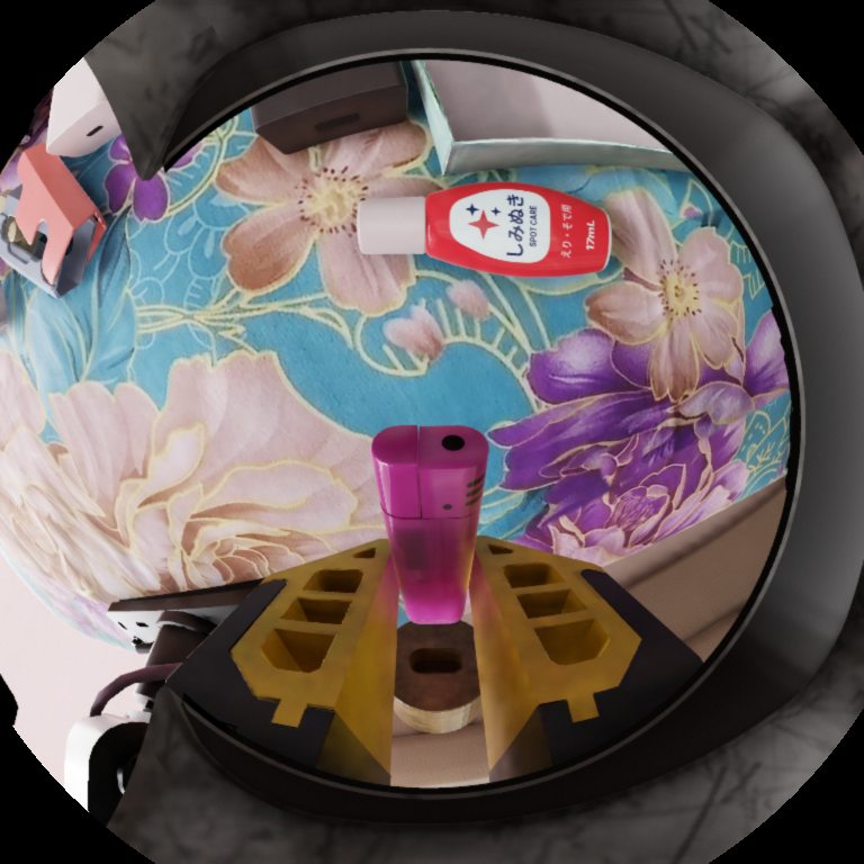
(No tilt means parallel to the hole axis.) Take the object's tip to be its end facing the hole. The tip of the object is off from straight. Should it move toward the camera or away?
toward
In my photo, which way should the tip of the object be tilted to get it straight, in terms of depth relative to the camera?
Toward the camera
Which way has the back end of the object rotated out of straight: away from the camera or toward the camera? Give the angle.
Toward the camera, 14°
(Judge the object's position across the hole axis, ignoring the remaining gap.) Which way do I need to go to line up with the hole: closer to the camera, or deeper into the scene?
Closer to the camera.
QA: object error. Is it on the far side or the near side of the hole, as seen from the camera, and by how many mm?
Far side, 9.8 mm
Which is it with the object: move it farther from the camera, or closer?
Move it closer to the camera, 9.8 mm.
